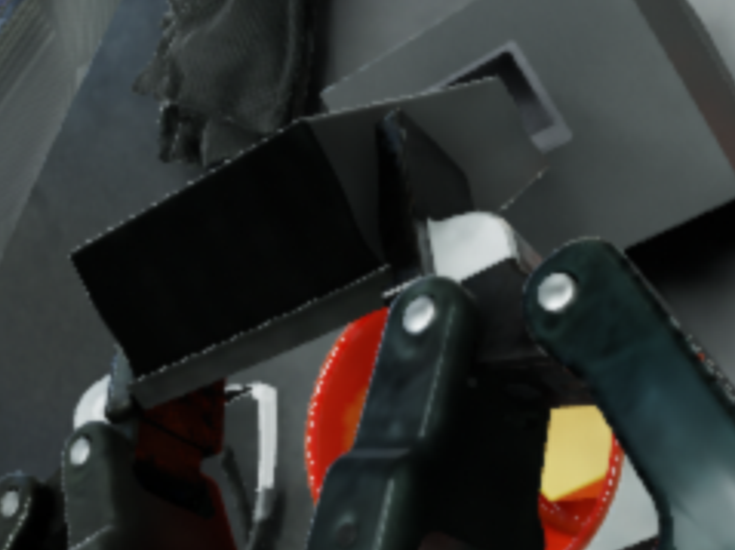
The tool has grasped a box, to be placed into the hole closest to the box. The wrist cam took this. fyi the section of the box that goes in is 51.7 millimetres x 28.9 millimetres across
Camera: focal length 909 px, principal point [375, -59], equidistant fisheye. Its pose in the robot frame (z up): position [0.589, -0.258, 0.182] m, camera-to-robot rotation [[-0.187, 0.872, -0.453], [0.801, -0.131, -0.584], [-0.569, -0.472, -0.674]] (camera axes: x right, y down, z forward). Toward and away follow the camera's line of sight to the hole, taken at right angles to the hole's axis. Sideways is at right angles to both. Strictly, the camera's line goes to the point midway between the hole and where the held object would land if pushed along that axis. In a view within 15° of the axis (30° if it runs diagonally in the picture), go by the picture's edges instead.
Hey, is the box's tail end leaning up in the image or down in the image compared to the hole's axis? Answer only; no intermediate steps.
Up
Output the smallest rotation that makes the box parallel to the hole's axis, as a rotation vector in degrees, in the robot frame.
[6, 13, -7]
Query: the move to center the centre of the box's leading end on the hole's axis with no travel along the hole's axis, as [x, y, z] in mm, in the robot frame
[-1.7, -2.3, 1.7]
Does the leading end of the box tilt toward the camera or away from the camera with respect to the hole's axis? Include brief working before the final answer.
Leading end at [446, 164]
50 mm back along its center line: [385, 195]
If it were straight, that would be at [361, 243]
The difference has a component of 45.1 px toward the camera
At about 3.41 px/mm, that's 45.1 / 3.41 = 13.2 mm
Its tail end leans asin(13.2 / 50) = 15° that way, so its leading end points away from the camera
So: Away
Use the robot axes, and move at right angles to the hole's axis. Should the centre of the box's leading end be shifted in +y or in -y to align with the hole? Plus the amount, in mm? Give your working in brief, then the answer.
Move down in the image ≈ -3.3 mm, along [0.59, 0.58, -0.57]
Move away from the camera ≈ 0.5 mm, along [0.52, -0.81, -0.29]
y: -3.3 × 0.58 + 0.5 × -0.81 = -2.3 mm
So: -y, 2.3 mm
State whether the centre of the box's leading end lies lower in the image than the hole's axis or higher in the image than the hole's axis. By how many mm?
Lower, 3.3 mm
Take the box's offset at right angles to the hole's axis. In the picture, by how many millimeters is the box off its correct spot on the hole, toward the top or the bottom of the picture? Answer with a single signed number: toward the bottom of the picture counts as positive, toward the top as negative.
+3.3 mm
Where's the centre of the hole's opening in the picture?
[464, 131]
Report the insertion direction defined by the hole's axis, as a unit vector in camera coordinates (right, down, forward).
[0.46, -0.16, 0.87]
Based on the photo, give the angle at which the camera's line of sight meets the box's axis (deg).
18°
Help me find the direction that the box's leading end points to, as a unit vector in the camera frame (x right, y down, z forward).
[0.35, 0.09, 0.93]
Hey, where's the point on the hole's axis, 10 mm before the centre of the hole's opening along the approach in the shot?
[451, 143]
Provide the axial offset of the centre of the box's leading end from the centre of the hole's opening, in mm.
20.3 mm
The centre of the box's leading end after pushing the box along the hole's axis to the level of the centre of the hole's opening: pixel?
[473, 138]
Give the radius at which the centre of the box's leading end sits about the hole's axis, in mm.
3.3 mm
